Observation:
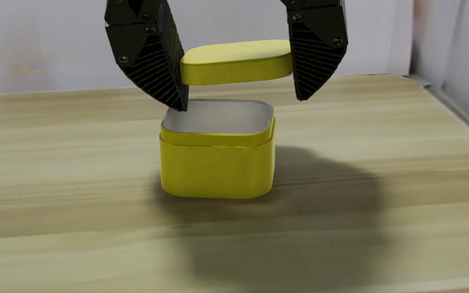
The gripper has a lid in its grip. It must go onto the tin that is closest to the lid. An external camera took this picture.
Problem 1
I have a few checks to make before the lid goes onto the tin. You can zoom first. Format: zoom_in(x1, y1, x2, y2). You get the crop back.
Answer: zoom_in(120, 0, 380, 260)
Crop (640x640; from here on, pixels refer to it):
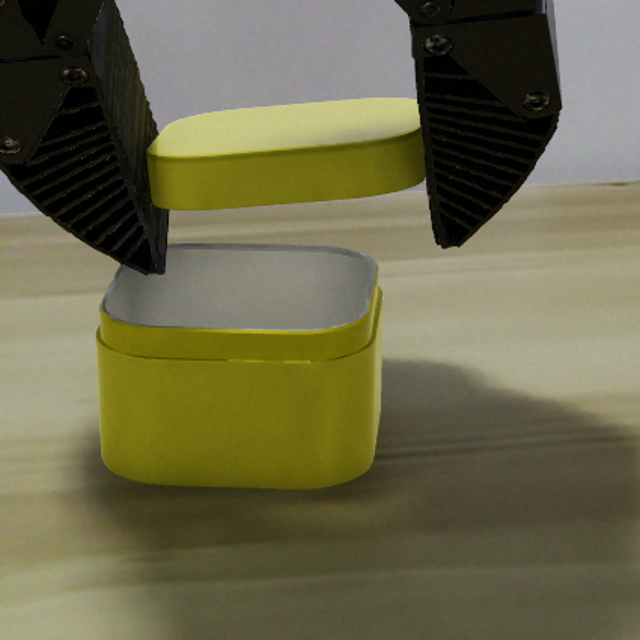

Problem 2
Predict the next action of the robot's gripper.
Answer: Tilt the lid's rear end 5.2° to the right and 6.2° toward the viewer, pivoting on its bottom. Move the lid 10.8 mm to the left and 21.1 mm toward the viewer. Then guide it straight on.

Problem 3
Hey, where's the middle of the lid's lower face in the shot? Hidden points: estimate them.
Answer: (294, 177)

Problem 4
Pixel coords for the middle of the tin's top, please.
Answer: (242, 284)

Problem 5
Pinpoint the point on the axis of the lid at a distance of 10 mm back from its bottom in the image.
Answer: (289, 129)

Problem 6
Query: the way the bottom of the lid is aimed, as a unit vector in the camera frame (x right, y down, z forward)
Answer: [0.10, 0.96, 0.26]

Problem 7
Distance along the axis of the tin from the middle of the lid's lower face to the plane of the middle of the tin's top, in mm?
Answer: 15.8 mm

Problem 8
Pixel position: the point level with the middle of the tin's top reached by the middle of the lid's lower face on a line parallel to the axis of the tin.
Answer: (294, 250)
